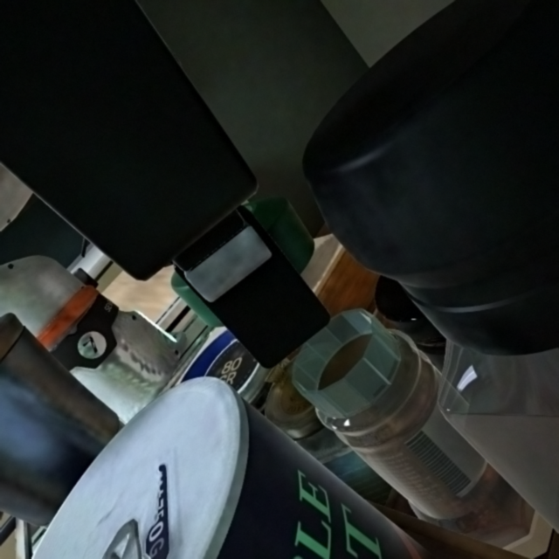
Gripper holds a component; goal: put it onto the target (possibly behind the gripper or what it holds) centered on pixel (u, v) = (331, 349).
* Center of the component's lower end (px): (258, 279)
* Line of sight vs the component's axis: 70°
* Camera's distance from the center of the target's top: 15.9 cm
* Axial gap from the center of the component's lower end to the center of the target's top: 35.0 mm
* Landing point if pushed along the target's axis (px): (331, 350)
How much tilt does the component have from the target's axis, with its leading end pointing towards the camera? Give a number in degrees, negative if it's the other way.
0
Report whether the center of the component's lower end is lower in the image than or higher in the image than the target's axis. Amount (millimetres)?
0.2 mm lower
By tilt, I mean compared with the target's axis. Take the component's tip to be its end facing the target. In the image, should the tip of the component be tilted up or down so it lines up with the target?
up
